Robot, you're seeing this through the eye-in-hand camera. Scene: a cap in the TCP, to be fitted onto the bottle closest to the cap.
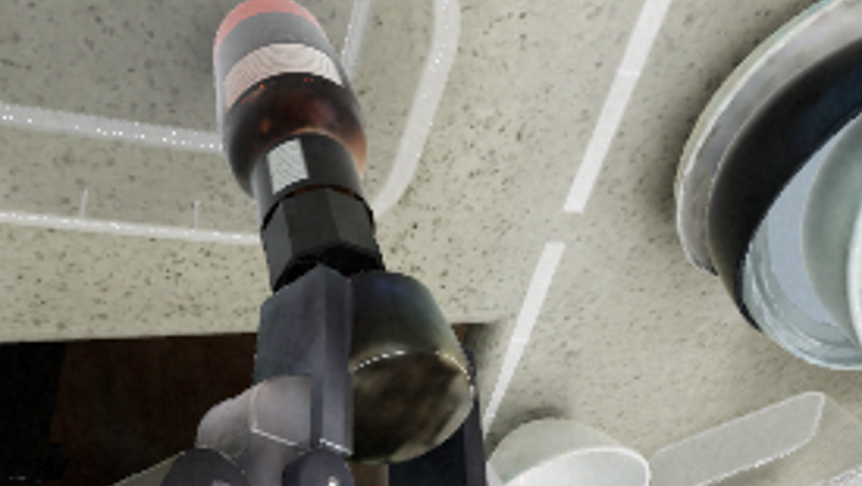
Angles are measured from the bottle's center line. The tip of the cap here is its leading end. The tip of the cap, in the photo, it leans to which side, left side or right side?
left
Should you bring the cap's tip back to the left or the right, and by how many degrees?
The right, 3.5°
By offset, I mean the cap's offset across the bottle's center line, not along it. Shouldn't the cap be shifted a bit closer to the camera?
Yes
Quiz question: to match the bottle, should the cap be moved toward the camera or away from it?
Toward it
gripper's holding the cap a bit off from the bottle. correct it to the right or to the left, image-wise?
to the left
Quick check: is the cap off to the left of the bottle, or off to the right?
It's off to the right.
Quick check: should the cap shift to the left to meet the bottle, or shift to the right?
It should shift to the left.
